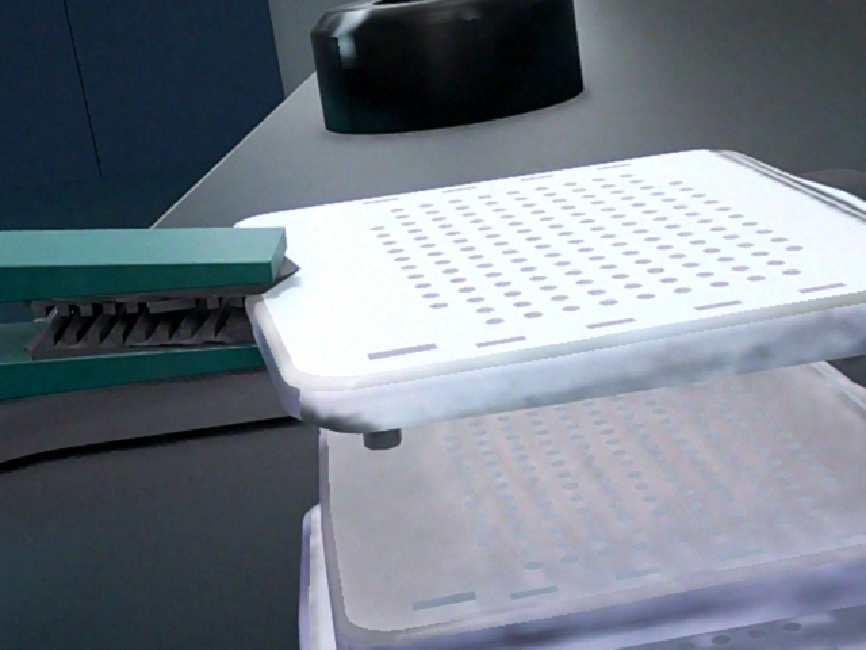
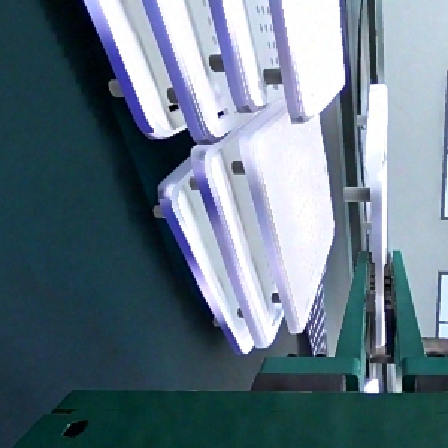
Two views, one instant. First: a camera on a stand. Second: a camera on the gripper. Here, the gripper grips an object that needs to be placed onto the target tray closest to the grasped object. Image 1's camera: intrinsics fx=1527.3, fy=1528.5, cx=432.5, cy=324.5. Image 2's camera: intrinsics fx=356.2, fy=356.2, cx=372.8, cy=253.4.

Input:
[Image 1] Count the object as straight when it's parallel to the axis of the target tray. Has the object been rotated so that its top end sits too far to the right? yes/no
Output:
yes
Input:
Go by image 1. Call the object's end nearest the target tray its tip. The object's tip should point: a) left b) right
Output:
b
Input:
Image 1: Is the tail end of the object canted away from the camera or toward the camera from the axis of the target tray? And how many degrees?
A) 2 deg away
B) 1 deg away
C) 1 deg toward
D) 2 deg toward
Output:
D
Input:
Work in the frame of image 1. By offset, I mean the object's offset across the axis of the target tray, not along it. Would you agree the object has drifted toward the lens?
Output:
Yes
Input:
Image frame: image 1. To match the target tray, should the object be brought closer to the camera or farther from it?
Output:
Farther
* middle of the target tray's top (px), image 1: [618, 461]
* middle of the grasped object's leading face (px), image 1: [556, 331]
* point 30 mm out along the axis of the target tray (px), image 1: [600, 318]
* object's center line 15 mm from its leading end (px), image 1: [550, 256]
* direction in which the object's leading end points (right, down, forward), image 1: [0.10, 0.95, 0.31]
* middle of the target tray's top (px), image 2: [309, 203]
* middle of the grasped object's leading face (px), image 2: [355, 214]
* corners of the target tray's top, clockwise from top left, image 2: [251, 138], [316, 84], [335, 233], [301, 341]
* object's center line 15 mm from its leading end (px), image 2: [380, 214]
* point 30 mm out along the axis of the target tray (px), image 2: [357, 202]
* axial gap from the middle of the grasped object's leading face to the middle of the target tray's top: 30.0 mm
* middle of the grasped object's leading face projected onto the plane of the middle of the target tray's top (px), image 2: [306, 215]
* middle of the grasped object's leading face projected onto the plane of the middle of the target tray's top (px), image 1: [575, 474]
